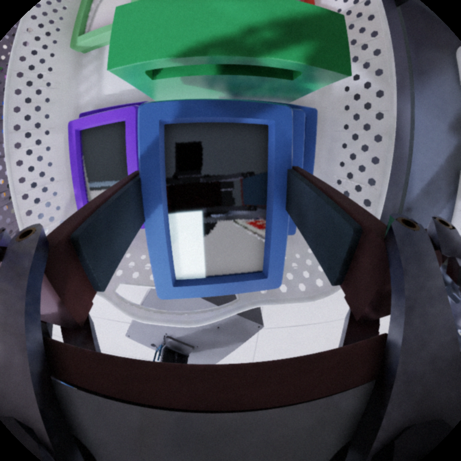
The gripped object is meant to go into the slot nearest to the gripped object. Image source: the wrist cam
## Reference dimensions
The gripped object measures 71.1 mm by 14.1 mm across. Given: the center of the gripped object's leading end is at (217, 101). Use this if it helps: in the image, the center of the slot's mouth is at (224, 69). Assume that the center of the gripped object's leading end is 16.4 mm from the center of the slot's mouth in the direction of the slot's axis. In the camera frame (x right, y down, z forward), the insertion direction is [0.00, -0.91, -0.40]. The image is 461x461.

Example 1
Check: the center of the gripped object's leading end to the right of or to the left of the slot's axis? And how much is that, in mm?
Left, 3 mm
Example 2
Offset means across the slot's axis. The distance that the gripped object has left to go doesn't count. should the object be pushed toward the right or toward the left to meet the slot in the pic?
toward the right
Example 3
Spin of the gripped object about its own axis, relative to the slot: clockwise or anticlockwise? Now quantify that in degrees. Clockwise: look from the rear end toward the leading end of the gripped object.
Clockwise, 6°
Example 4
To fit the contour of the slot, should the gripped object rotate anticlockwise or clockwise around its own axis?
Anticlockwise
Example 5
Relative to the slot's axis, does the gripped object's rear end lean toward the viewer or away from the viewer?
Toward
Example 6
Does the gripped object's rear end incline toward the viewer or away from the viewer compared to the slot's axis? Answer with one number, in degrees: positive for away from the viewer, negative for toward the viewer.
-4
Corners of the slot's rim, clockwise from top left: (142, 71), (304, 72), (293, 80), (152, 80)
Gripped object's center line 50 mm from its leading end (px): (217, 205)
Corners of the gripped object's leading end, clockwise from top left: (137, 101), (294, 104), (282, 110), (144, 108)
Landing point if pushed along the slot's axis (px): (217, 69)
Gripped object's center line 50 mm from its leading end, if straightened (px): (218, 203)
